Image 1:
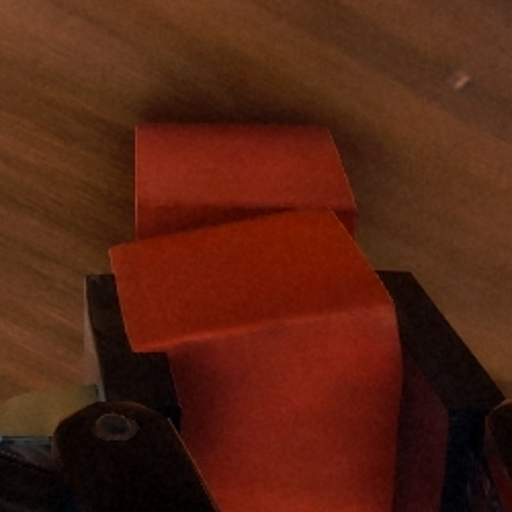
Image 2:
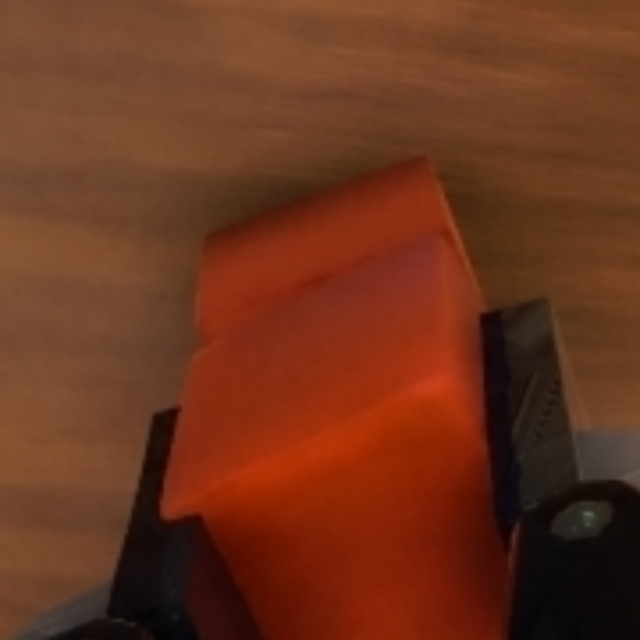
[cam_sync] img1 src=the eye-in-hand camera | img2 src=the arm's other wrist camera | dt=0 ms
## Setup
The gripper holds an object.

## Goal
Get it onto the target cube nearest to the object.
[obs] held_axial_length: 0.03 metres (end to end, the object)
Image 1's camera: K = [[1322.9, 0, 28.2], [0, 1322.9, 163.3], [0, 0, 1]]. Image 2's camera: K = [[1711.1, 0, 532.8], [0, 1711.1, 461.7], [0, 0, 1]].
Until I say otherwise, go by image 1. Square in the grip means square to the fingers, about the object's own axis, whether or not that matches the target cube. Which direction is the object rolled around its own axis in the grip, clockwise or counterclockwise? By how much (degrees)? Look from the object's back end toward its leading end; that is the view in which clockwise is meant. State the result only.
counterclockwise, 11°

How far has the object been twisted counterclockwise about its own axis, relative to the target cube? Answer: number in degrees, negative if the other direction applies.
10

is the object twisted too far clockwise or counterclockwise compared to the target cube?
counterclockwise

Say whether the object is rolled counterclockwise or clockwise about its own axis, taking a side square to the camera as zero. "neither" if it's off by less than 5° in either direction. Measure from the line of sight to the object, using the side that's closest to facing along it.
clockwise

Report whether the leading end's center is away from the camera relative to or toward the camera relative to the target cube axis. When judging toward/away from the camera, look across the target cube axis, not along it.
away

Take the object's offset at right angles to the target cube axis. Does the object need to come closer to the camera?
Yes.

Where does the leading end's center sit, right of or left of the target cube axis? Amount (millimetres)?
left, 1.4 mm

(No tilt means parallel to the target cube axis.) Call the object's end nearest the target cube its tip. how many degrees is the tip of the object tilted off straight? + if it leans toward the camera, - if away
-3°

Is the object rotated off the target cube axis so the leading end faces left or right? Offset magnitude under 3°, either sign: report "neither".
left

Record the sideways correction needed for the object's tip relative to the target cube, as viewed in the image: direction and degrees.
Right, 7°
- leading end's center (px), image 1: (233, 322)
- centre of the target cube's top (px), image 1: (241, 305)
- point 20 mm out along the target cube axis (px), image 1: (253, 384)
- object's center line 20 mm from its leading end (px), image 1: (261, 393)
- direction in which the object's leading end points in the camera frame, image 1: [-0.02, -0.31, 0.95]
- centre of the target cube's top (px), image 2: (372, 396)
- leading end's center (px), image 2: (382, 395)
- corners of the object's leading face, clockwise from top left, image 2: (189, 351), (437, 224), (566, 436), (333, 547)
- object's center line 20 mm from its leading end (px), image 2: (382, 500)
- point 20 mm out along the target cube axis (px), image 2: (386, 481)
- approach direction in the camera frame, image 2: [-0.15, -0.45, 0.88]
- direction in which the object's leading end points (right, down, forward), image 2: [-0.08, -0.54, 0.84]
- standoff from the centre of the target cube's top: 2.8 mm
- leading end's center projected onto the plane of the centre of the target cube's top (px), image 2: (380, 384)
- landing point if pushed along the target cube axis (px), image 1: (231, 312)
